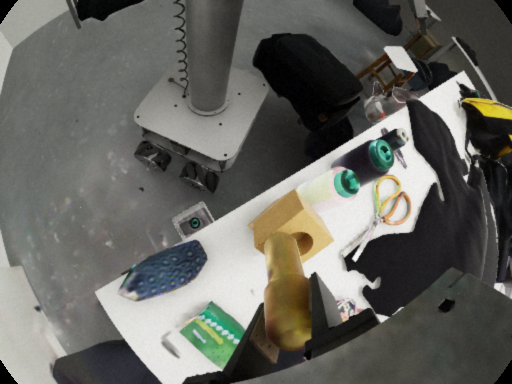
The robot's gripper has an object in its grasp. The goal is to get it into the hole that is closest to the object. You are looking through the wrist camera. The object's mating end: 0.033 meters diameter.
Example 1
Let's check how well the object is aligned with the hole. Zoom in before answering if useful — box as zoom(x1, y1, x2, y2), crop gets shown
zoom(200, 174, 410, 384)
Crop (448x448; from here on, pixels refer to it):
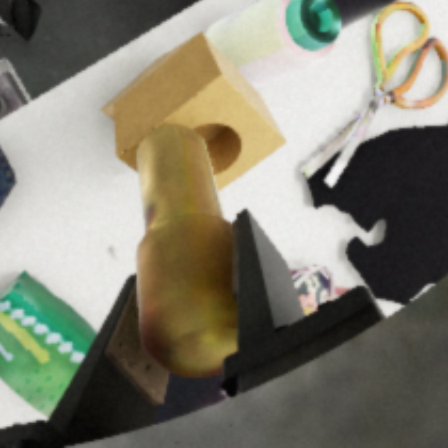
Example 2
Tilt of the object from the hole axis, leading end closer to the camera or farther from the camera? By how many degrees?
11° farther
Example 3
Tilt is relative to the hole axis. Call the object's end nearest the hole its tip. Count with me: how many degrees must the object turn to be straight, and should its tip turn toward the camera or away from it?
11 degrees, toward the camera.
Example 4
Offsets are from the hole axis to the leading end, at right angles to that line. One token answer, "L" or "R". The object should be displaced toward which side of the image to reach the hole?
R
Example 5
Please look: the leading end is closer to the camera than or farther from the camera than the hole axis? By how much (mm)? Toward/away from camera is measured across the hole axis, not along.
9.8 mm closer
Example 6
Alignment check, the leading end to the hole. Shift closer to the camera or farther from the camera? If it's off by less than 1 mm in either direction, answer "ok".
farther
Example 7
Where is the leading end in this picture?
[171, 153]
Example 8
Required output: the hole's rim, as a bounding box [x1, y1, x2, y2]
[173, 123, 241, 176]
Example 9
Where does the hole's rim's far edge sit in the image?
[213, 175]
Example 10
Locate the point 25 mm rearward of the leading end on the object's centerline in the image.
[176, 181]
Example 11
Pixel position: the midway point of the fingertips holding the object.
[206, 273]
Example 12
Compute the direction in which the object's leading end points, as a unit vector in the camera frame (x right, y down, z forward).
[0.02, -0.25, 0.97]
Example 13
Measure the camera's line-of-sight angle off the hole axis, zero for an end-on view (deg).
41
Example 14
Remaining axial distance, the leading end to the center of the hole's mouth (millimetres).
5.5 mm
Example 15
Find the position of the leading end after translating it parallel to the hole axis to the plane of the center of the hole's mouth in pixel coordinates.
[170, 146]
